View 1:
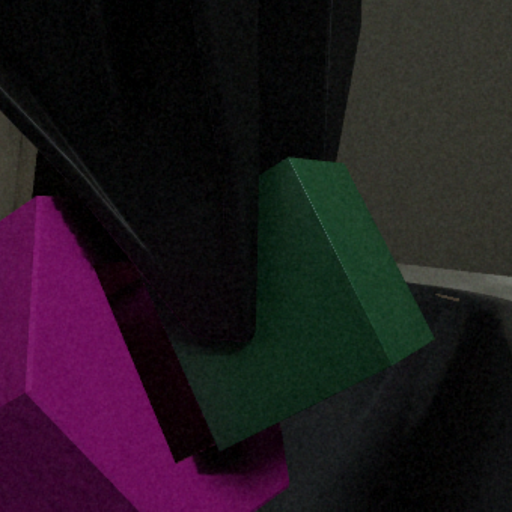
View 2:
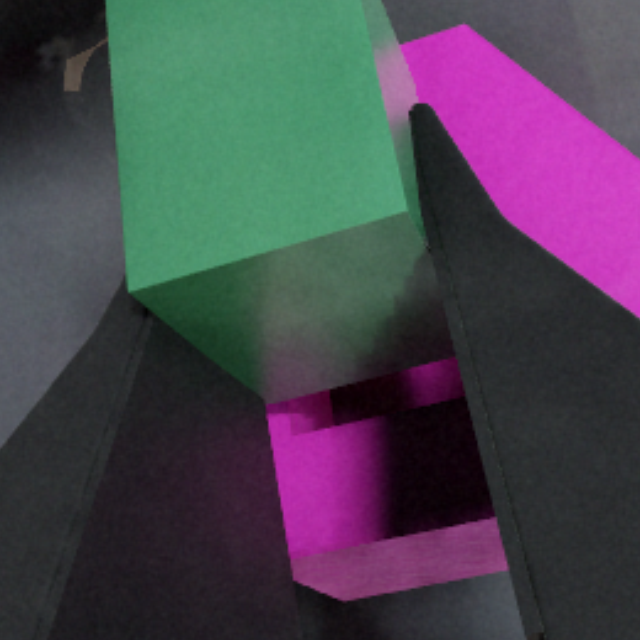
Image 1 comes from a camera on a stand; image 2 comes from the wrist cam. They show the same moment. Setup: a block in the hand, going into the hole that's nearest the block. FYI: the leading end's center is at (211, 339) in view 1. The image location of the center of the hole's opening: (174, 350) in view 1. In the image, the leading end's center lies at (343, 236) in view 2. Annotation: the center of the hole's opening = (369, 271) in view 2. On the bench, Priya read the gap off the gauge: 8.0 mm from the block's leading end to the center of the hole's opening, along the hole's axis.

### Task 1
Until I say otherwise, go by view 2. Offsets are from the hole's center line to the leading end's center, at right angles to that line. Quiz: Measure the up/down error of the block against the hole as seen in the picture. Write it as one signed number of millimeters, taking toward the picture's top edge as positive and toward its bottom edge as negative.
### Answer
+1.4 mm
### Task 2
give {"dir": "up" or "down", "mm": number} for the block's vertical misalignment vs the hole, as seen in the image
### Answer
{"dir": "up", "mm": 1.4}
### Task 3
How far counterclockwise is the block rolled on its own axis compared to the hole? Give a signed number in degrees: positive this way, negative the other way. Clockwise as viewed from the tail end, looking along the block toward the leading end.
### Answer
1
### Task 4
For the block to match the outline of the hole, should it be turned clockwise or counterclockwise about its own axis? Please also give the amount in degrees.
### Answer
1° clockwise
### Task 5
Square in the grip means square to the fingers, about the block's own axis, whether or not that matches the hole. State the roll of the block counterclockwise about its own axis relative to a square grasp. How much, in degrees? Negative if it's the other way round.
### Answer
0
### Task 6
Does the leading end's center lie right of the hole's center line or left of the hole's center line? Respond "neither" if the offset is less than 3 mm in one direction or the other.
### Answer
neither
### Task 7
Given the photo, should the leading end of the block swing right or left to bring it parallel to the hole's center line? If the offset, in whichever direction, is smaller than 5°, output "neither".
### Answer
neither
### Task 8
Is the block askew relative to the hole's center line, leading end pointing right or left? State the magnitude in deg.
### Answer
0°
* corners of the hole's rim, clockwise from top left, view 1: (92, 264), (173, 257), (248, 427), (175, 464)
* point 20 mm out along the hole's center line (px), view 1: (255, 305)
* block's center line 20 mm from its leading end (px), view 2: (292, 158)
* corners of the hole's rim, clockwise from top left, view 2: (257, 173), (440, 119), (502, 387), (291, 436)
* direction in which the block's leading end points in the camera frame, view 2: [0.32, 0.40, 0.86]
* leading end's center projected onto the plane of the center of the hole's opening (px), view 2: (361, 262)
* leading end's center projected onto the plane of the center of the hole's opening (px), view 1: (179, 356)
